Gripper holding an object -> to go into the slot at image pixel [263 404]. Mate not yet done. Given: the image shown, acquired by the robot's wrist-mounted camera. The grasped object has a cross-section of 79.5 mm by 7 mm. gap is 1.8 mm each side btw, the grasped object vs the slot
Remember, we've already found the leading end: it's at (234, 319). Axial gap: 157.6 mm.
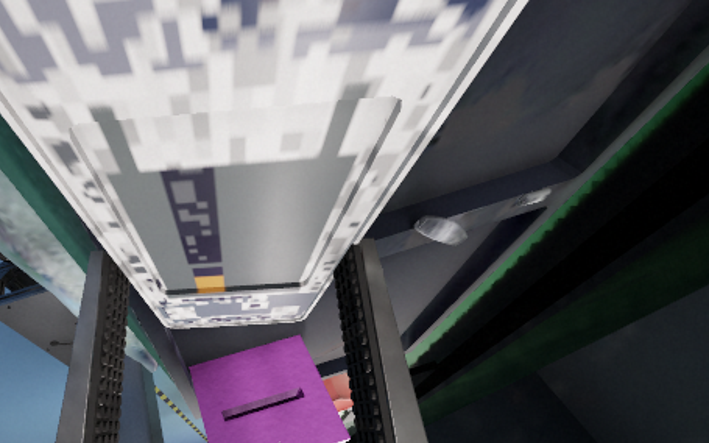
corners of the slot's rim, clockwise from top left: (221, 411), (300, 386), (305, 396), (224, 421)
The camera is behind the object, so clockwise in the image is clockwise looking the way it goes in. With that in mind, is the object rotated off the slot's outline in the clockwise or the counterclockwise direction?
It's rotated off in the clockwise direction.
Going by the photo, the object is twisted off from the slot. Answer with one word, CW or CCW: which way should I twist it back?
CCW
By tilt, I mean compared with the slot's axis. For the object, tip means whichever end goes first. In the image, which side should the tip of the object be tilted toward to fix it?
Right
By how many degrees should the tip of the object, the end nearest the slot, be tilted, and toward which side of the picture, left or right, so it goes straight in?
2° to the right
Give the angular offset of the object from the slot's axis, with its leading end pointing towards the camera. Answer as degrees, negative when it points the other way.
-14
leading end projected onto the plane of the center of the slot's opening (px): (237, 400)
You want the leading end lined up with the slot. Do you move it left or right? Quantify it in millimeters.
26 mm right
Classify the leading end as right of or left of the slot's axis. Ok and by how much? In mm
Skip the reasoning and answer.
26 mm left
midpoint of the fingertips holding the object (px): (228, 240)
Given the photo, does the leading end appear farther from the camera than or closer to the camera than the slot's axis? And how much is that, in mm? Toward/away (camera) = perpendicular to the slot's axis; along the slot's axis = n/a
1 mm farther
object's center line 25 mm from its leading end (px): (233, 305)
